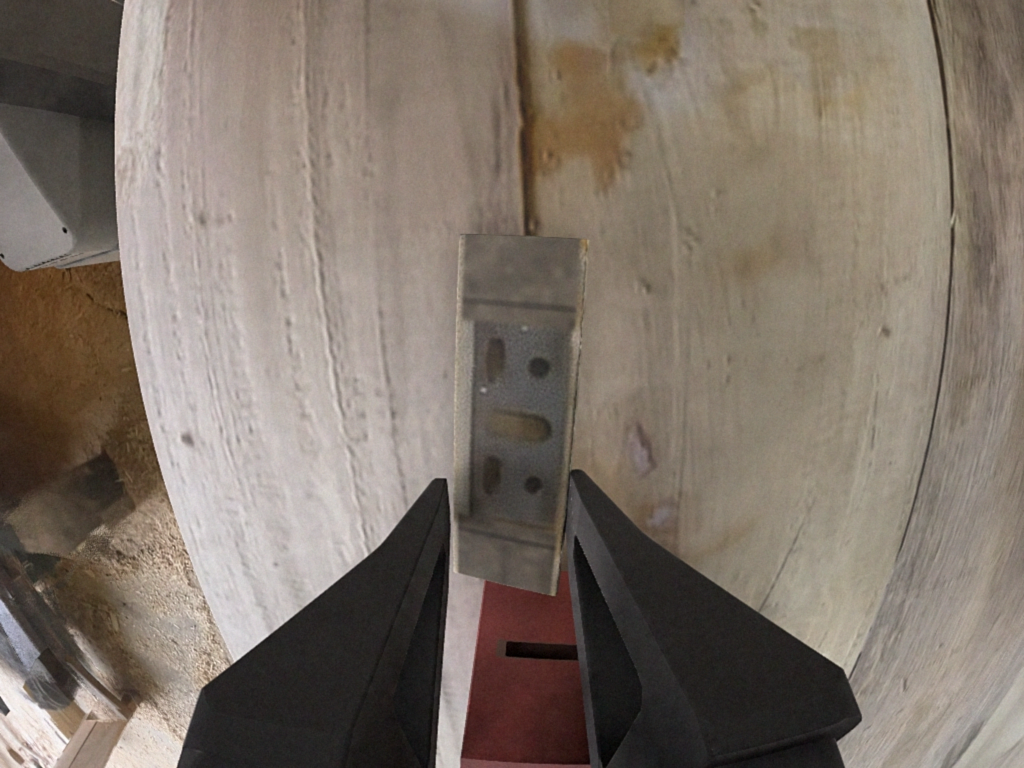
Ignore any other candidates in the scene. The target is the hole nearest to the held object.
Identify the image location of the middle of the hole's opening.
(563, 652)
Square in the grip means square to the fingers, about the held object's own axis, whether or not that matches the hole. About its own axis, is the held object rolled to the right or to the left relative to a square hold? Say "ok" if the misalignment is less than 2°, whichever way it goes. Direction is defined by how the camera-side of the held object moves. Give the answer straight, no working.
left
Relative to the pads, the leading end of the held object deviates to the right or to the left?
left
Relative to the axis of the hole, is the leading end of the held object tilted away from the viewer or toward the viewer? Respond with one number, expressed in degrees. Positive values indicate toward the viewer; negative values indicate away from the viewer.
+1
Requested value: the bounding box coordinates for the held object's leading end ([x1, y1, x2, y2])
[452, 566, 559, 597]
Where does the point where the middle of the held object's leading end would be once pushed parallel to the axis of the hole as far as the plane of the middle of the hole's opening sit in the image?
(501, 626)
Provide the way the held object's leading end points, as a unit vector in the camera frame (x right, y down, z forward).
[-0.05, 0.97, 0.26]
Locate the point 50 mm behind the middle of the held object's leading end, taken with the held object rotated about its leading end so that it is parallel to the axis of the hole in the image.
(521, 390)
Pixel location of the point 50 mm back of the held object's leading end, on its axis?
(515, 388)
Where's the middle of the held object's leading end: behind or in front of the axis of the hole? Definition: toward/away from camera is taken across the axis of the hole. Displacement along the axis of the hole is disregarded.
behind
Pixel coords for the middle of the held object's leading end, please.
(505, 581)
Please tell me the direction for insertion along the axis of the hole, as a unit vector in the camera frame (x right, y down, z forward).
[-0.07, 0.96, 0.27]
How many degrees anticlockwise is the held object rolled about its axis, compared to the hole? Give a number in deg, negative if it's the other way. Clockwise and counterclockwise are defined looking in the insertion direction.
-16
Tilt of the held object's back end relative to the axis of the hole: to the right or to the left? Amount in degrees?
left, 2°
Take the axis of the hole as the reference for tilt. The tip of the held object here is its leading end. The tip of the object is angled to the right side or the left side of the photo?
It is angled to the right side.
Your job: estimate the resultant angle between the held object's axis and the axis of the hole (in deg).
2°
